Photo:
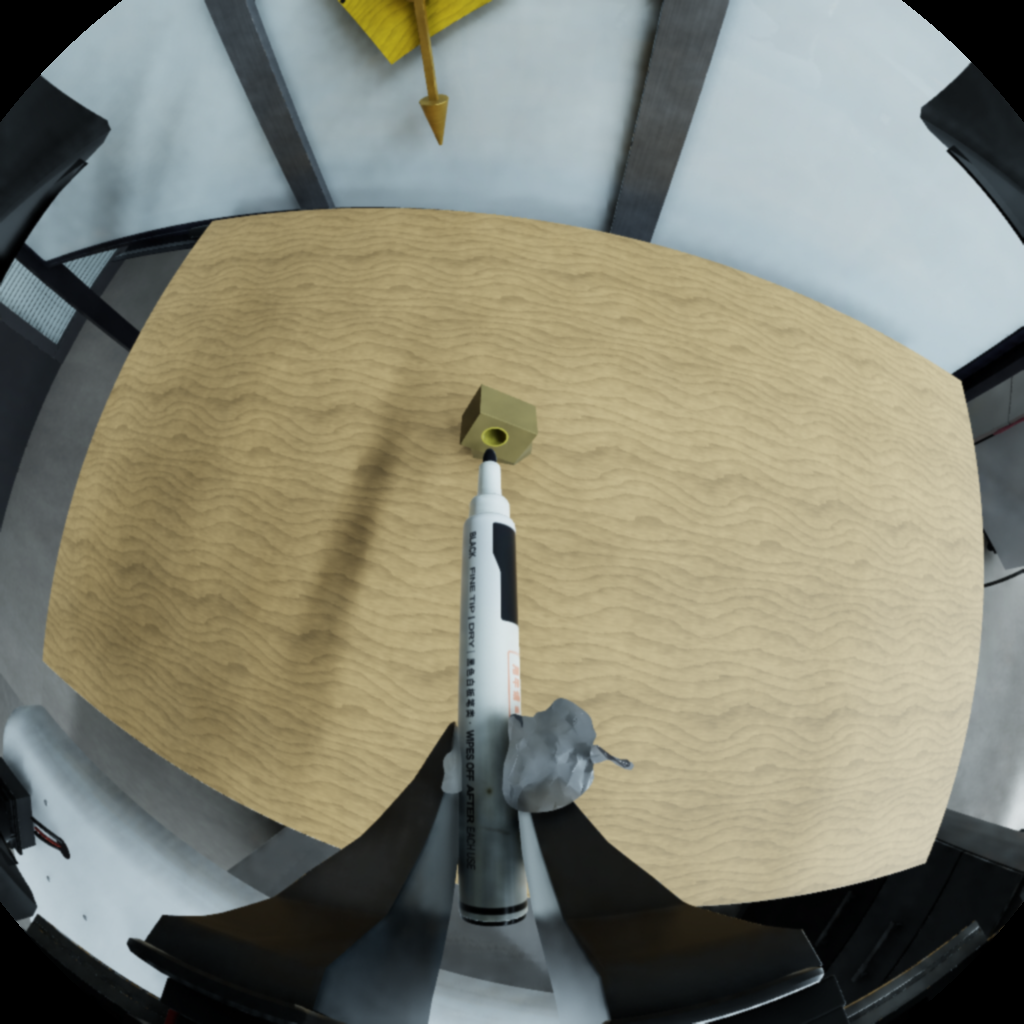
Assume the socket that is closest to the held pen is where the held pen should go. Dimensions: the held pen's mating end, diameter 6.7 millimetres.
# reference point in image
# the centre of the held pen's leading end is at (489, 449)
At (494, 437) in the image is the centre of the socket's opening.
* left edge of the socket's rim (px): (483, 436)
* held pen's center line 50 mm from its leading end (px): (489, 600)
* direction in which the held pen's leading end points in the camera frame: [-0.02, -0.85, 0.53]
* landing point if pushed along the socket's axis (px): (490, 436)
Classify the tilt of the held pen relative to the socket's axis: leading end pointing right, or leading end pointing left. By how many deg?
0 deg
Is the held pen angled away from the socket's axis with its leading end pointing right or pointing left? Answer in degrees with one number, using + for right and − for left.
0
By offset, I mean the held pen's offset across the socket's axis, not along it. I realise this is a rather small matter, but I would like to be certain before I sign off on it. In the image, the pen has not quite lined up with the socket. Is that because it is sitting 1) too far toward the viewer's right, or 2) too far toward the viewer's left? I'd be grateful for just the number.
2
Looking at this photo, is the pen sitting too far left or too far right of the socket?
It's sitting too far left.
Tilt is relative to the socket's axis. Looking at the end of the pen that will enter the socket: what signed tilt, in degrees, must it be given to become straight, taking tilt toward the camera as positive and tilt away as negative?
-5°
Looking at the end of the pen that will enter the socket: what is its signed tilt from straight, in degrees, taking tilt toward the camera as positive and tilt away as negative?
5°
